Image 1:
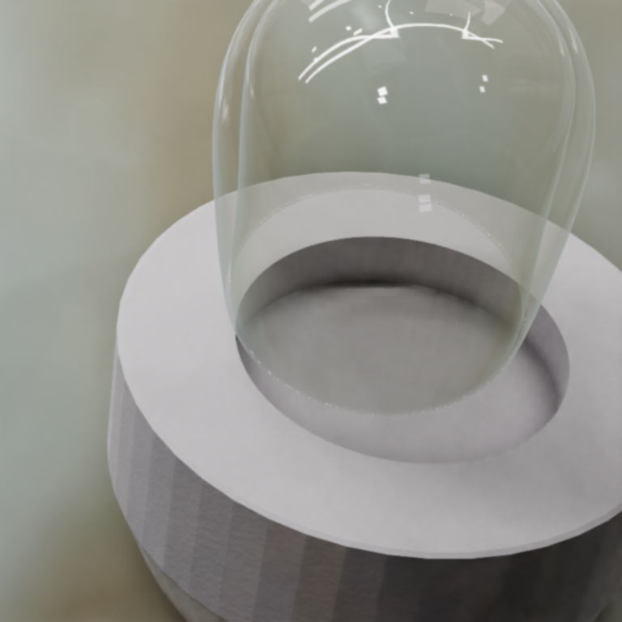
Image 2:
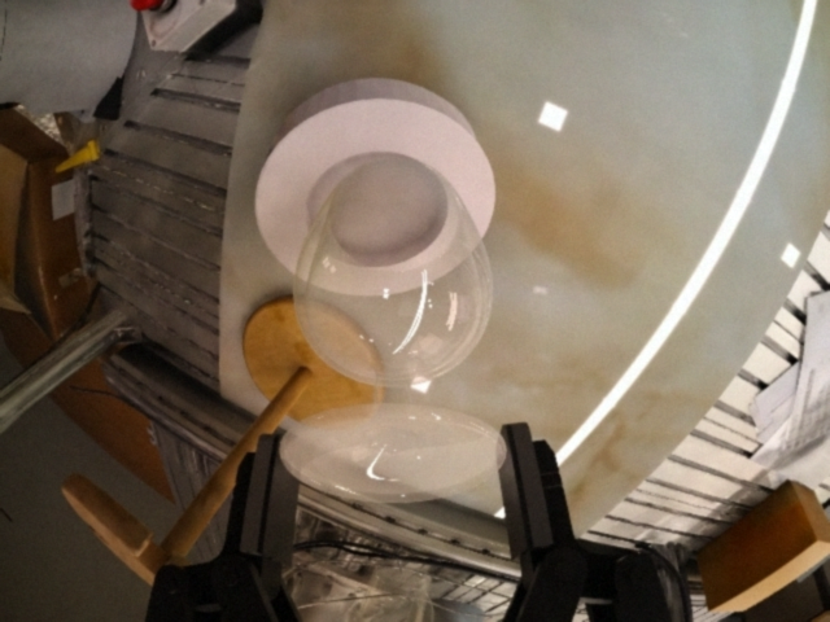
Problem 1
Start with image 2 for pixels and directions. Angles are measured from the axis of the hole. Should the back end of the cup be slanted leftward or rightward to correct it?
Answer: It should be slanted rightward.
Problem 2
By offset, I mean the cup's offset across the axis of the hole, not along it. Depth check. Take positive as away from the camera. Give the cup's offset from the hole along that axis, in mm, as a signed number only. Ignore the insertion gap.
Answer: -2.6
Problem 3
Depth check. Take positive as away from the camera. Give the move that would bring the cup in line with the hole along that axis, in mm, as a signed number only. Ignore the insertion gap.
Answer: +2.6
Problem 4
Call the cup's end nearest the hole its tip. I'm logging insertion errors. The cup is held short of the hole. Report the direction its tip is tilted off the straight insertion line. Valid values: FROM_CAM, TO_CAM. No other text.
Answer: FROM_CAM
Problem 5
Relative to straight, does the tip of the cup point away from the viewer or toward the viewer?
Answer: away
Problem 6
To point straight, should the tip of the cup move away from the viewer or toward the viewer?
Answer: toward
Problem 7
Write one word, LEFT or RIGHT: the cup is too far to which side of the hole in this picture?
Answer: RIGHT
